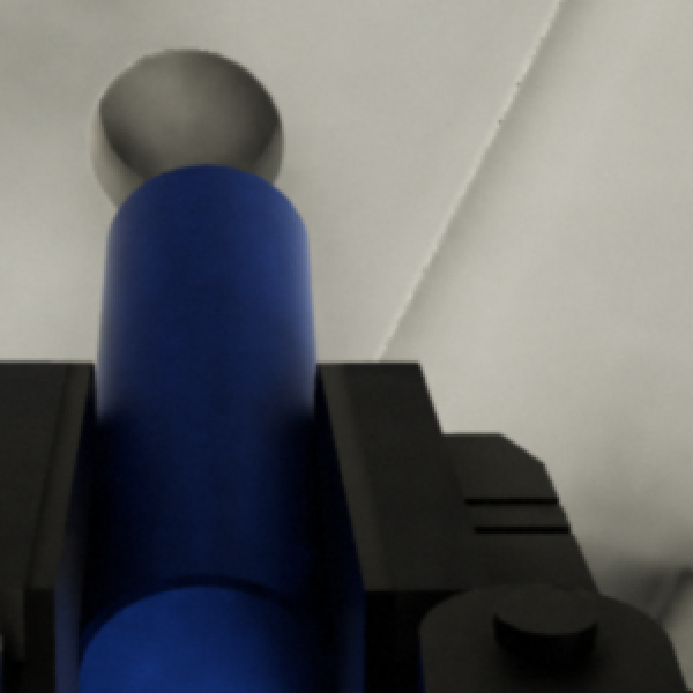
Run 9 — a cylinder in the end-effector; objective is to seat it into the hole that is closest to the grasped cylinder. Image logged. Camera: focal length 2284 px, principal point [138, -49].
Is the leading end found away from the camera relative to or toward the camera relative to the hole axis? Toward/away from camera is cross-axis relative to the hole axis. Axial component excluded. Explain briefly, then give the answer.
Leading end at [207, 250], hole at [185, 143]
Gap along the axis ≈ 19.4 mm
Pushed straight in, it lands at [210, 180]
Its miss has a component of 35.9 px away from the camera
Scale that way ≈ 11.05 px/mm
Offset = 35.9 / 11.05 = 3.2 mm
So: Away
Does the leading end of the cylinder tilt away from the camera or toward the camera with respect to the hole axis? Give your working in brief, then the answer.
If it were straight, the cylinder would be seen about 18° from end-on
It's seen about 32° from end-on
Its back end leans 32 - 18 = 14° away from the camera, so its leading end points toward the camera
So: Toward
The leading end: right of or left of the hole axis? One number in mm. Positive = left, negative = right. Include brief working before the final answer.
Leading end at [207, 250], hole at [185, 143]
Gap along the axis ≈ 19.4 mm
Pushed straight in, it lands at [210, 180]
Its miss has a component of 27.7 px right
Scale that way ≈ 11.45 px/mm
Offset = 27.7 / 11.45 = 2.4 mm
So: -2.4
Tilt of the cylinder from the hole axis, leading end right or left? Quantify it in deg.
Left, 1°
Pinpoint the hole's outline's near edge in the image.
[191, 48]
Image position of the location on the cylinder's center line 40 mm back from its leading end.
[205, 585]
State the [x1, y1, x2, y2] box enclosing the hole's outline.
[89, 48, 282, 235]
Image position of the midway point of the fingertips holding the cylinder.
[204, 542]
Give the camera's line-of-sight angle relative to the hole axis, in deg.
16°
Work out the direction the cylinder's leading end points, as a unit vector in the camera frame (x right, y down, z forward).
[0.03, -0.41, 0.91]
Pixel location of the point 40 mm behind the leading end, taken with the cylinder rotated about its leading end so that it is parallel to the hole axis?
[198, 452]
